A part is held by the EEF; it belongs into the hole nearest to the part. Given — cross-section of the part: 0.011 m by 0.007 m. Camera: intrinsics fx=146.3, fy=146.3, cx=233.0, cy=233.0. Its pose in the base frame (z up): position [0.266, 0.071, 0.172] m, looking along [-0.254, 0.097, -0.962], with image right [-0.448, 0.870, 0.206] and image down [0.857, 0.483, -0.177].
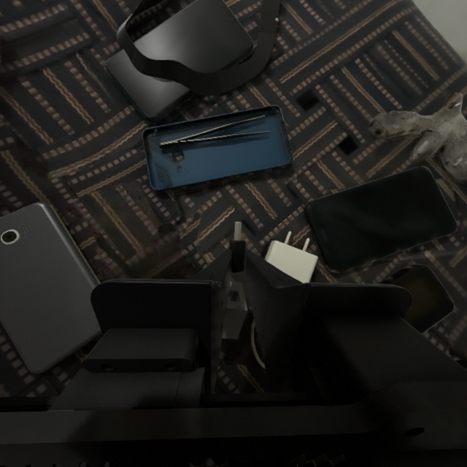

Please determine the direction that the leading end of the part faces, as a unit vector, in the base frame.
[0.83, 0.45, -0.33]

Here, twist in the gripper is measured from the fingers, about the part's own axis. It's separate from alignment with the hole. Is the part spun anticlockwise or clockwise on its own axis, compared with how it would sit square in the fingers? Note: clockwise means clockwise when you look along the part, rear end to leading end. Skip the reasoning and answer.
anticlockwise

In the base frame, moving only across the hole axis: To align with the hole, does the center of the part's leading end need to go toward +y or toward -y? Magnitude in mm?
0.1 mm +y

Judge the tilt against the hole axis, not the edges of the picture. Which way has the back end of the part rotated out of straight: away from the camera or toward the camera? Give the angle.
Away from the camera, 10.8°

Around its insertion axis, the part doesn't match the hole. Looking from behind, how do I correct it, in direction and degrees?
Clockwise by 23.4°

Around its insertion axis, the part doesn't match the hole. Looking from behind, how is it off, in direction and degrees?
Counter-clockwise by 23.4°

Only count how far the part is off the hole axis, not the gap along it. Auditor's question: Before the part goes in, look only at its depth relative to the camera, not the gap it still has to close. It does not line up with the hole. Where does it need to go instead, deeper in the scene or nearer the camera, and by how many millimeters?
Nearer the camera, 7.7 mm

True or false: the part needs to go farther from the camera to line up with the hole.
False

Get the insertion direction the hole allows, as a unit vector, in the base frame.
[0.79, 0.27, -0.55]

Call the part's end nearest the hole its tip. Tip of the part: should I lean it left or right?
Left.

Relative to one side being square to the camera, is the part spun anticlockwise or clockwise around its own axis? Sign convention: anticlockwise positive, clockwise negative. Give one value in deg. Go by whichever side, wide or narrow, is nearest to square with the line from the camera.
+32.8

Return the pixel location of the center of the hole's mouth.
(230, 295)

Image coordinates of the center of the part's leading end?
(236, 271)

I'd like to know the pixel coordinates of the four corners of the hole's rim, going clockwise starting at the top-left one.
(220, 289), (238, 291), (240, 301), (220, 299)

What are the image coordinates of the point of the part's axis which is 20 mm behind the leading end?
(237, 245)

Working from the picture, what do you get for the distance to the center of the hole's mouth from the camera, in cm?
11.9 cm

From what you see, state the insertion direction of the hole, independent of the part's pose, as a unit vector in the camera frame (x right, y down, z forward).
[-0.23, 0.91, 0.35]

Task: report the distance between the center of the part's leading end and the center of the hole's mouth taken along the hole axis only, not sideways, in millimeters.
16.8

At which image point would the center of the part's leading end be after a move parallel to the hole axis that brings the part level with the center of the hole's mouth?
(231, 288)

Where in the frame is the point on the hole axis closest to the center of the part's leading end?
(235, 277)
